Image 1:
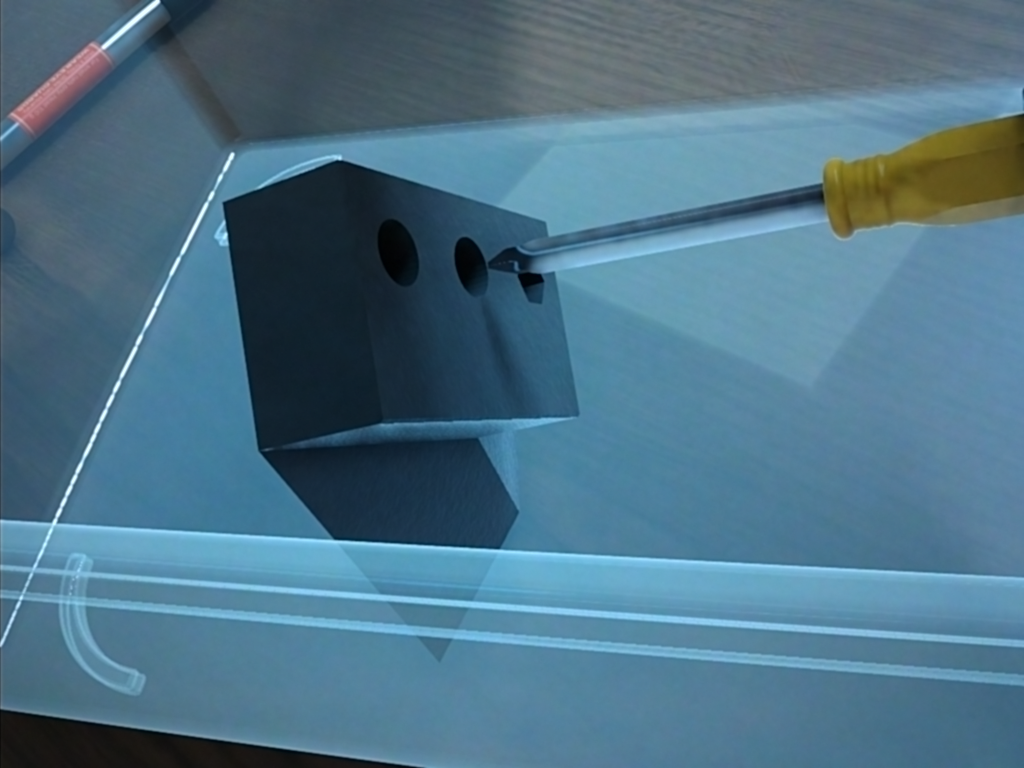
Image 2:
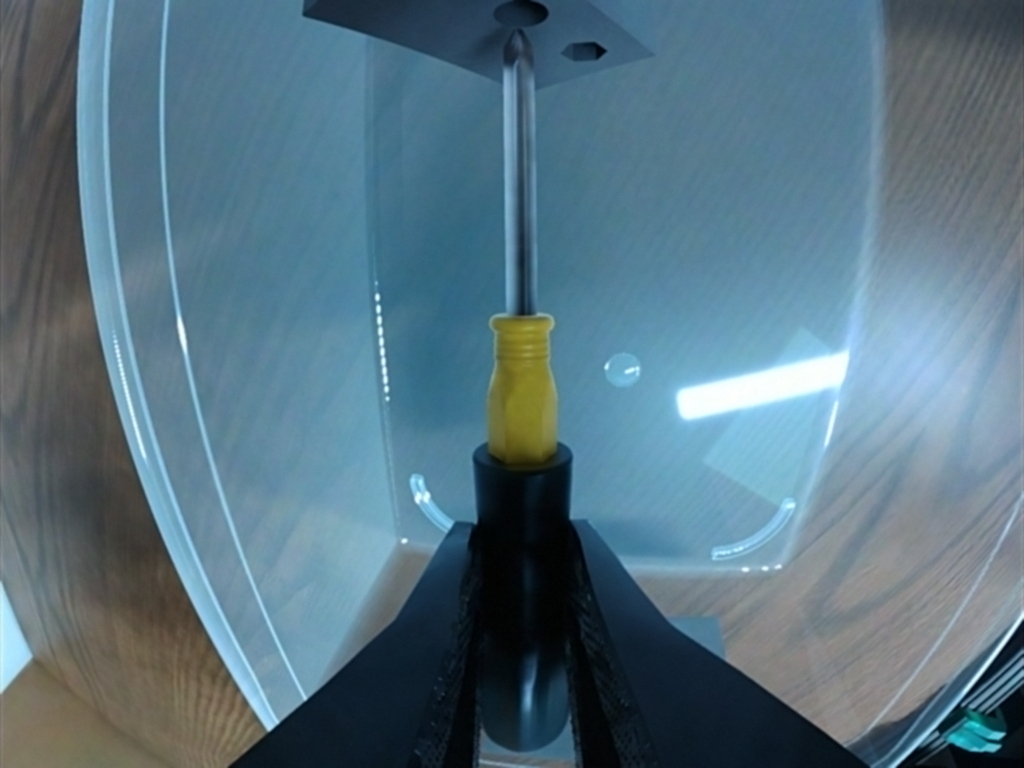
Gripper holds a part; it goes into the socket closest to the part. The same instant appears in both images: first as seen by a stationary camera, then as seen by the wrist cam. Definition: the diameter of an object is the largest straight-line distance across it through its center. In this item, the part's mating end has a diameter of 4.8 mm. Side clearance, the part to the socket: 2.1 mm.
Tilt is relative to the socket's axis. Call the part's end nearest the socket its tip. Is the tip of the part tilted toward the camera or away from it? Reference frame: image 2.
toward
